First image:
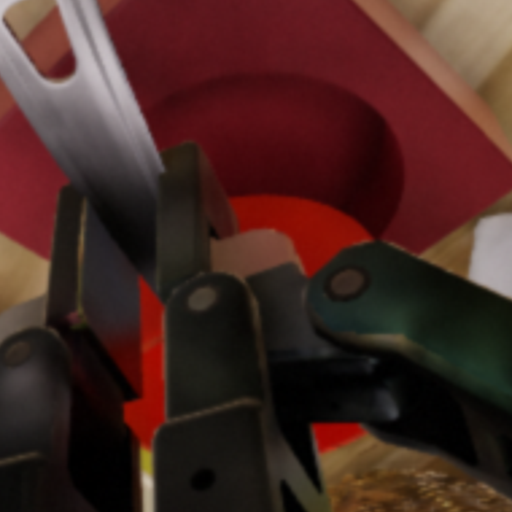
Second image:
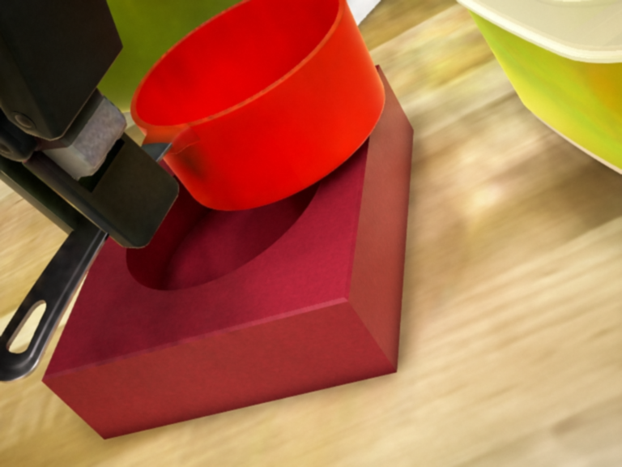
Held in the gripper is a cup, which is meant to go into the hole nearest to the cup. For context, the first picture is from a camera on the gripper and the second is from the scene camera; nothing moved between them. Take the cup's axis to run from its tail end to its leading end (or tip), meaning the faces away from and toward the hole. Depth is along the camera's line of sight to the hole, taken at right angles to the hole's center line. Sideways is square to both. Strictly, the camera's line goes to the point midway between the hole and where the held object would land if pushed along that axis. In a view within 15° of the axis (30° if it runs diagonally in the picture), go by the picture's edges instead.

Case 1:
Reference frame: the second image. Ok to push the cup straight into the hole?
Not yet. Move the cup 28 mm left and 7 mm towards the camera. Then guide it straight in.
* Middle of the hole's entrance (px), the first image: (254, 199)
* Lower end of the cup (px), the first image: (247, 287)
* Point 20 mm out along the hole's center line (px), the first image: (264, 262)
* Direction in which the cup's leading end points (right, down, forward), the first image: [-0.15, -0.60, 0.78]
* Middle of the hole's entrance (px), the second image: (222, 202)
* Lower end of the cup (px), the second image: (286, 138)
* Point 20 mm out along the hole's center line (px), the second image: (188, 156)
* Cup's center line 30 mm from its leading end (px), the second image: (241, 62)
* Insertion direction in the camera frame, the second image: [0.46, 0.68, 0.57]
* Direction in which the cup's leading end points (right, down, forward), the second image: [0.44, 0.71, 0.55]
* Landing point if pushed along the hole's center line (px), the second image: (289, 144)
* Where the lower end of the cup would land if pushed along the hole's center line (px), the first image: (246, 279)
